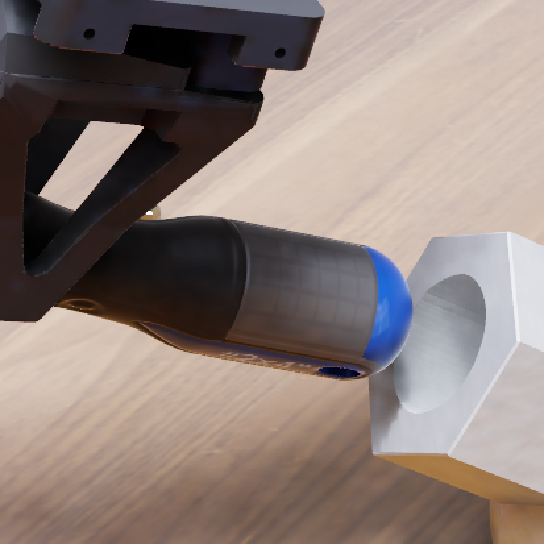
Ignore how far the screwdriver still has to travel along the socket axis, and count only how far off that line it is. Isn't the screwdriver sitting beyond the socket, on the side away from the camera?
Yes
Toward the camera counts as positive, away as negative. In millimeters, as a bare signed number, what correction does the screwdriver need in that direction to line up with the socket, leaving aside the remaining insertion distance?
6
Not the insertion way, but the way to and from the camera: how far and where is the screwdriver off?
6 mm too far from the camera
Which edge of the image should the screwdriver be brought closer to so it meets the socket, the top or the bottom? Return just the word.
bottom
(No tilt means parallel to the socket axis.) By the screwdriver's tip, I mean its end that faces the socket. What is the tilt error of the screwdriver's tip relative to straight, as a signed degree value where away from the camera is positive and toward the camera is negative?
-2°
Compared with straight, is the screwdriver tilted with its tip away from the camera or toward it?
It's tilted with its tip toward the camera.
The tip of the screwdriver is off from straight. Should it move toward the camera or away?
away
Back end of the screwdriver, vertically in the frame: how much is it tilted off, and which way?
10°, down
